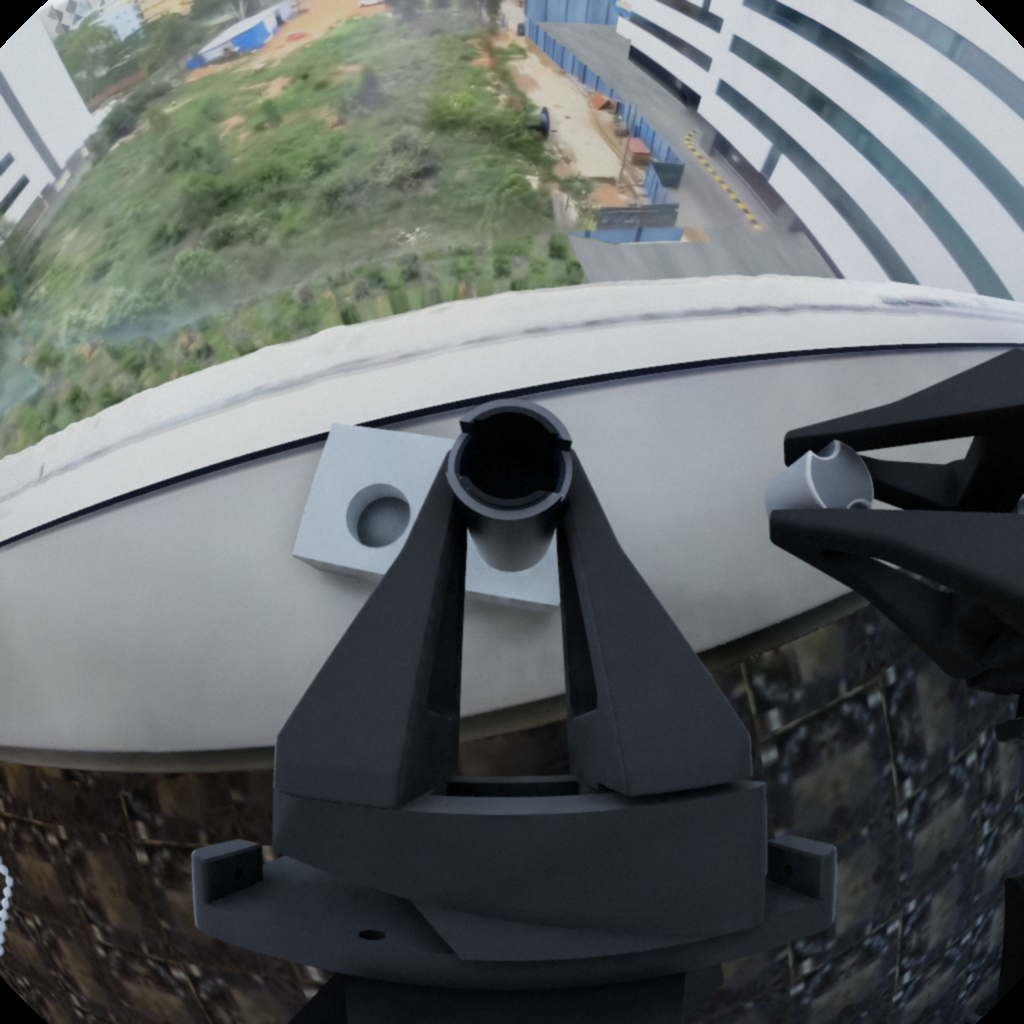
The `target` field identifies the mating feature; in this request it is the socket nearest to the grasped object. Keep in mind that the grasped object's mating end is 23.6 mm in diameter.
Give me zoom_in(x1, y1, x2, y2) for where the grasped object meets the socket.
zoom_in(360, 380, 610, 630)
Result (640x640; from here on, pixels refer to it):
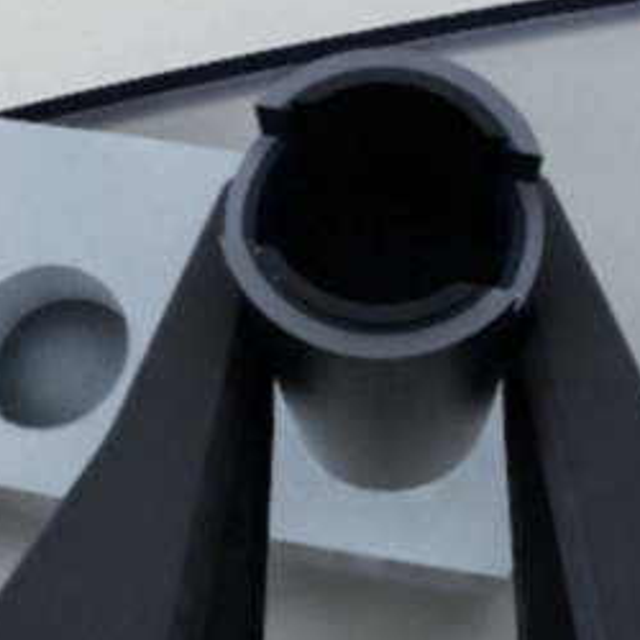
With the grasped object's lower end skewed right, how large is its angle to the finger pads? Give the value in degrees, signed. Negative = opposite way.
0
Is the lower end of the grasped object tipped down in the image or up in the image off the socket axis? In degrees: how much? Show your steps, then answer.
Lower end at (390, 392)
50 mm back along its center line: (384, 246)
If it were straight, that would be at (400, 224)
The difference has a component of 22.0 px down in the image
At about 11.78 px/mm, that's 22.0 / 11.78 = 1.9 mm
Its rear end leans asin(1.9 / 50) = 2° that way, so its lower end points up in the image
Final answer: 2° up
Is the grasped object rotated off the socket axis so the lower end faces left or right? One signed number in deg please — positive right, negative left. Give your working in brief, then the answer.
Lower end at (390, 392)
50 mm back along its center line: (384, 246)
If it were straight, that would be at (400, 224)
The difference has a component of 16.3 px left
At about 12.78 px/mm, that's 16.3 / 12.78 = 1.3 mm
Its rear end leans asin(1.3 / 50) = 1° that way, so its lower end points right
Final answer: 1
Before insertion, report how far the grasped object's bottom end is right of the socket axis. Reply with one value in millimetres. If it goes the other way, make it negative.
0.2
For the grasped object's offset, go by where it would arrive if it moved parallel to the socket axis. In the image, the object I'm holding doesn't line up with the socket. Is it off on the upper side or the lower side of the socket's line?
lower
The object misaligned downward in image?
Yes
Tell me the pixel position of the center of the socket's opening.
(385, 404)
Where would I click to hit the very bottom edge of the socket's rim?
(385, 492)
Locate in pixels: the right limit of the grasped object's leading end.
(490, 392)
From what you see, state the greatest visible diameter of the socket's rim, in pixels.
179
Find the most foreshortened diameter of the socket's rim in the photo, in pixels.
172
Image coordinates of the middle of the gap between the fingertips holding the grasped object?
(386, 209)
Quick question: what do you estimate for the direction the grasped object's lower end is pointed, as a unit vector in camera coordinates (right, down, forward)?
[0.01, 0.27, 0.96]
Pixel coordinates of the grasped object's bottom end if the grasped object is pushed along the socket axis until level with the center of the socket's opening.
(387, 440)
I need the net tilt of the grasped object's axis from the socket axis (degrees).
3
